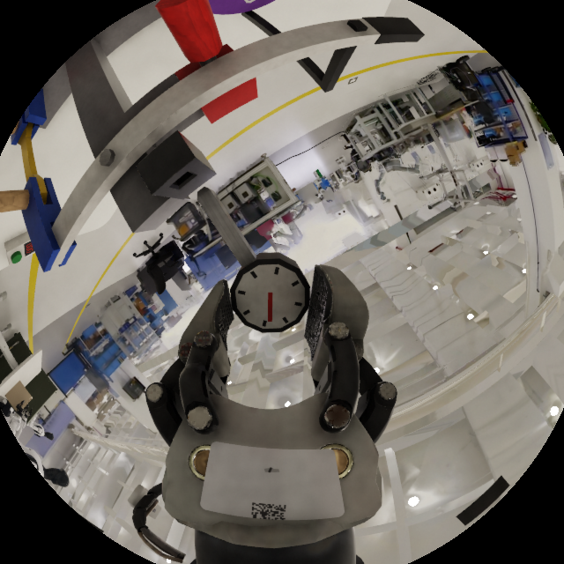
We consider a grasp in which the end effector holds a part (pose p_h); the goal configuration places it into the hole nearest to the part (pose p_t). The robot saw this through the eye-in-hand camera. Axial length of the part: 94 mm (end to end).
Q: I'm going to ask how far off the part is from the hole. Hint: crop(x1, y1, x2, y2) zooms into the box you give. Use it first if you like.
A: crop(130, 140, 230, 240)
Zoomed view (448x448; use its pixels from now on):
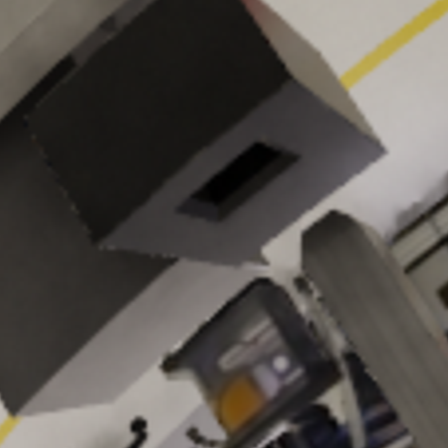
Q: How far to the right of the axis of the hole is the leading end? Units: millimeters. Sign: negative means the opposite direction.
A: 5.8
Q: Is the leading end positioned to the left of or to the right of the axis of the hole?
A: right
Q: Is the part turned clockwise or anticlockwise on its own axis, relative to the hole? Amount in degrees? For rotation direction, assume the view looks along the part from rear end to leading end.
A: anticlockwise, 1 deg
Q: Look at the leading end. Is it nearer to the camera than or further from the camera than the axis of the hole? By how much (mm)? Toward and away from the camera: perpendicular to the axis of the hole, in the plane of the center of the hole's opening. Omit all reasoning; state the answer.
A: further, 8.6 mm
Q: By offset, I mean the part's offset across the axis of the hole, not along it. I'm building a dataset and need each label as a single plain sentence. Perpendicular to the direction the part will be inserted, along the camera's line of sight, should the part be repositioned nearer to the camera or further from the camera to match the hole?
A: It should be repositioned nearer to the camera.
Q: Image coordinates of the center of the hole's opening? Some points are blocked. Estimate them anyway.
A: (239, 182)
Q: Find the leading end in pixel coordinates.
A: (322, 221)
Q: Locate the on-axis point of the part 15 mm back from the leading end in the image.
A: (384, 316)
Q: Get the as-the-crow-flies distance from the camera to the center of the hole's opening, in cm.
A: 12.1 cm
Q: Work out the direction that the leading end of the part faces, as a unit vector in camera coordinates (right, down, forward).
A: [-0.53, -0.80, -0.28]
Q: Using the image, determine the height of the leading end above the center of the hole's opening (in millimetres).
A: 7.9 mm
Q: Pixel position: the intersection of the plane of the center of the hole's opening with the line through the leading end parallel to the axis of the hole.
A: (291, 174)
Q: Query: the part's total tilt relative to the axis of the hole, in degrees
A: 1 deg
